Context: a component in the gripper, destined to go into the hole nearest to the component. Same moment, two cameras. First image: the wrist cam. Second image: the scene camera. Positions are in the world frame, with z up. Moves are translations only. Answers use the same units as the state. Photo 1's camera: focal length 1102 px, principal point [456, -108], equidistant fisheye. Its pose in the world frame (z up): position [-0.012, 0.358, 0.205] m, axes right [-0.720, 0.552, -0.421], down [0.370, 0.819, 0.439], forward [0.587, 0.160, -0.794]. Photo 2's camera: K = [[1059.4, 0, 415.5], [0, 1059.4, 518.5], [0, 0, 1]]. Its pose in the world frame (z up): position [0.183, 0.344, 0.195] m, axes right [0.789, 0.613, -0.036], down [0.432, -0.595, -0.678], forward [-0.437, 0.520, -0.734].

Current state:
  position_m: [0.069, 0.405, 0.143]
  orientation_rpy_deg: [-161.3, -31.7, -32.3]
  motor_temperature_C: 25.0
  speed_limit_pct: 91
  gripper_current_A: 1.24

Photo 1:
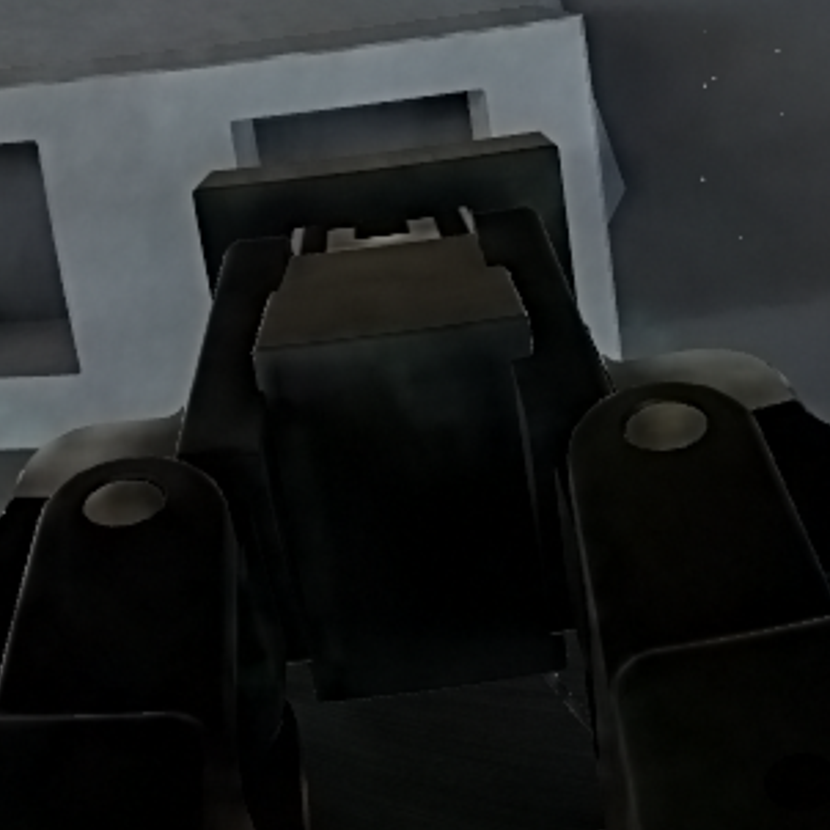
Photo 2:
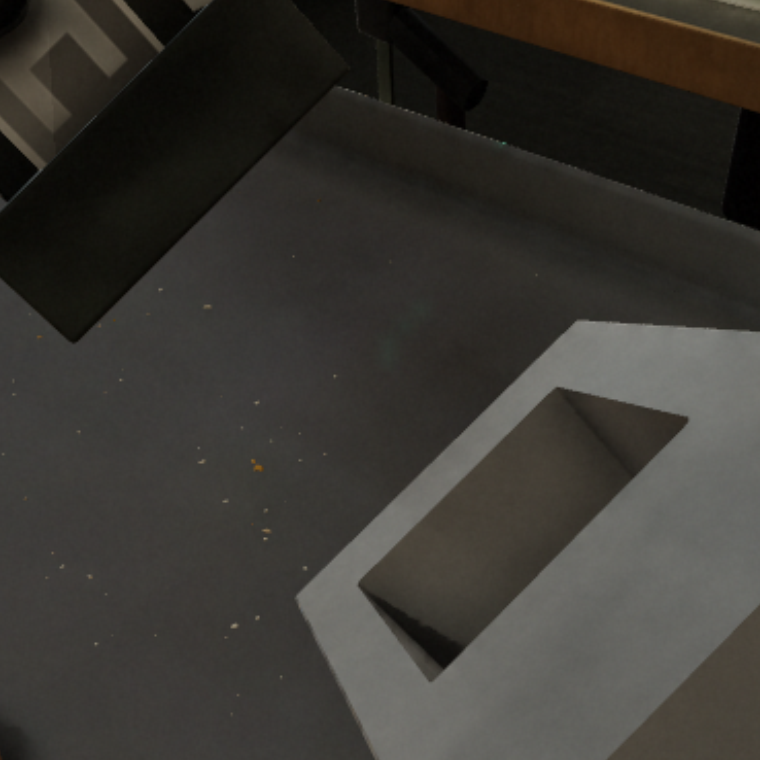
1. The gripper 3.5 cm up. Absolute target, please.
[0.069, 0.405, 0.178]
